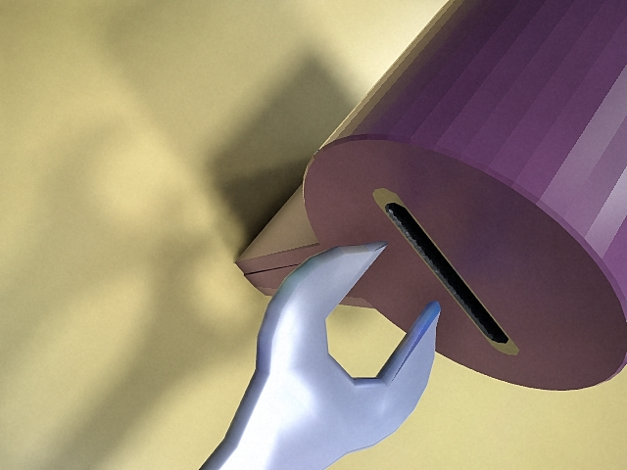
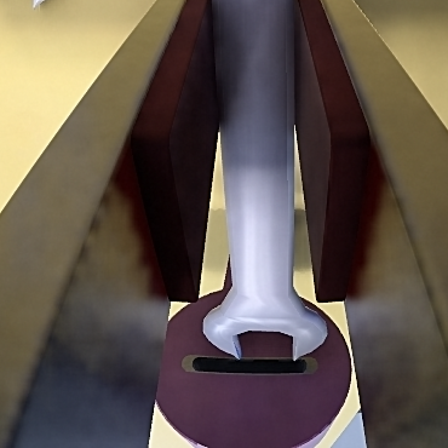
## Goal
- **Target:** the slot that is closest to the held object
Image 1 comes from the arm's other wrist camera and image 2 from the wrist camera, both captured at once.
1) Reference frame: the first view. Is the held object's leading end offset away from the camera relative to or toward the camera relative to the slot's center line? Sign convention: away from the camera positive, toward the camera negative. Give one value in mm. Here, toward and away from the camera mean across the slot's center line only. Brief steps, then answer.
The first view: leading end at (412, 271), slot at (448, 276)
The second view: leading end at (266, 356), slot at (249, 366)
Let g be the gap along the axis, d the offset away from the first view's camera, and s the offset to the right in the first view
s ≈ -5.1 mm
In the first view it looks 2.5 mm out along the axis: 0.88 g + 0.48 d + 0.01 s = 2.5
In the second view it looks 2.2 mm out along the axis: 0.31 g + 0.87 d - 0.38 s = 2.2
Solving: g = 3.4 mm, d = -0.9 mm
Final answer: -0.9
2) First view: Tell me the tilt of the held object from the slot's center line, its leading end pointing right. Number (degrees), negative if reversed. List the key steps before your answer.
Leading end at (412, 271)
30 mm back along its center line: (292, 420)
If it were straight, that would be at (303, 425)
The difference has a component of 12.5 px left
At about 7.03 px/mm, that's 12.5 / 7.03 = 1.8 mm
Its tail end leans asin(1.8 / 30) = 3° that way, so its leading end points right
Final answer: 3
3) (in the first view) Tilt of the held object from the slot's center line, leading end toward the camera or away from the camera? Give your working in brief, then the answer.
If it were straight, the held object would be seen about 62° from end-on
It's seen about 68° from end-on
Its tail end leans 68 - 62 = 6° away from the camera, so its leading end points toward the camera
Final answer: toward
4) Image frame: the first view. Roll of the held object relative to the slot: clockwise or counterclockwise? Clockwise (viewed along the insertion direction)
clockwise
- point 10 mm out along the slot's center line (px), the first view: (416, 323)
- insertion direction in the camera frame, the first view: [0.57, -0.70, 0.43]
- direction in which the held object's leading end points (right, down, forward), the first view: [0.63, -0.71, 0.33]
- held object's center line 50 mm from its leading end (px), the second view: (263, 258)
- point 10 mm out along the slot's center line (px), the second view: (247, 355)
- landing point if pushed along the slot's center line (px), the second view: (266, 360)
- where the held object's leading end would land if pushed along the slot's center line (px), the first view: (423, 256)
